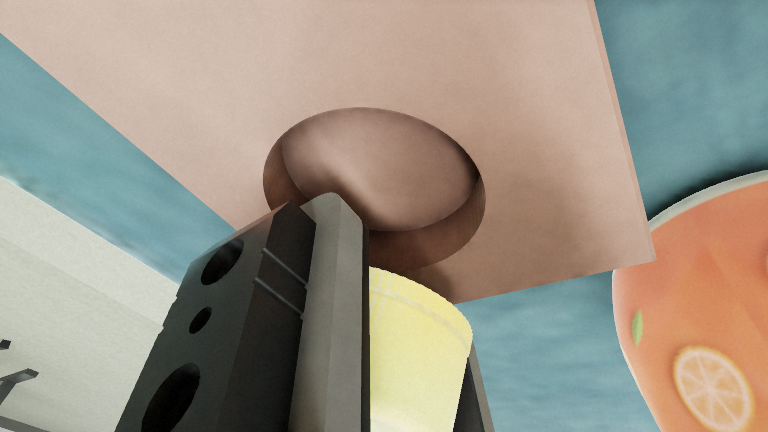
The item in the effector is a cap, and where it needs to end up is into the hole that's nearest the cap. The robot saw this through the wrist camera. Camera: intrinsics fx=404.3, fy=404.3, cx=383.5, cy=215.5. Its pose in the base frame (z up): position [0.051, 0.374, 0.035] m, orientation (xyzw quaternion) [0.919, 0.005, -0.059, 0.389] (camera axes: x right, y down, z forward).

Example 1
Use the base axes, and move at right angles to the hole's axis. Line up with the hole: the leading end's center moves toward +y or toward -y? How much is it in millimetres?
16 mm +y
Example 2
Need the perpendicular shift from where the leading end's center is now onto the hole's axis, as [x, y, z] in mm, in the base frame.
[-1.7, 15.6, 0.0]
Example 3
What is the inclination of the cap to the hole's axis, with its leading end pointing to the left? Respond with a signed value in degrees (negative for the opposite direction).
-10
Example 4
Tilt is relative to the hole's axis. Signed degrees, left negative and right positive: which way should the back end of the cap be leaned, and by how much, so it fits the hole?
+10°
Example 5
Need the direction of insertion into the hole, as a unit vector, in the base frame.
[0.00, 0.00, -1.00]
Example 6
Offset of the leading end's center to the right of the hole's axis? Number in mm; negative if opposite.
+4
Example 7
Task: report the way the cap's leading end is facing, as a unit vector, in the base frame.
[0.19, 0.12, -0.97]
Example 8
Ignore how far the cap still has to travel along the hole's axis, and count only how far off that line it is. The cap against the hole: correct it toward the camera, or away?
toward the camera
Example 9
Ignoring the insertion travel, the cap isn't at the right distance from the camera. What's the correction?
Bring it closer to the camera.
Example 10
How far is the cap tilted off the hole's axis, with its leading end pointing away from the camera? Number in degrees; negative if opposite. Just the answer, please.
-8
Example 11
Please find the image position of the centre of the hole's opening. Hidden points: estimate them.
(372,205)
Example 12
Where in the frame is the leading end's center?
(380,312)
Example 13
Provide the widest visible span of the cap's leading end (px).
188
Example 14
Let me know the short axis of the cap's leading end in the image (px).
72
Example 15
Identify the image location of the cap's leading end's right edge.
(469,343)
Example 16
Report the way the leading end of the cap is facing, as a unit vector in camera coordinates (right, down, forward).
[0.30, -0.77, 0.57]
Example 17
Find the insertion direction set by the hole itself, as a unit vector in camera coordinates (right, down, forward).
[0.11, -0.71, 0.69]
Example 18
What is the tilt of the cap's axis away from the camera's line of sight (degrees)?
68
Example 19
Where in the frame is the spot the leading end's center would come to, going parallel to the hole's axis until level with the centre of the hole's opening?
(386,266)
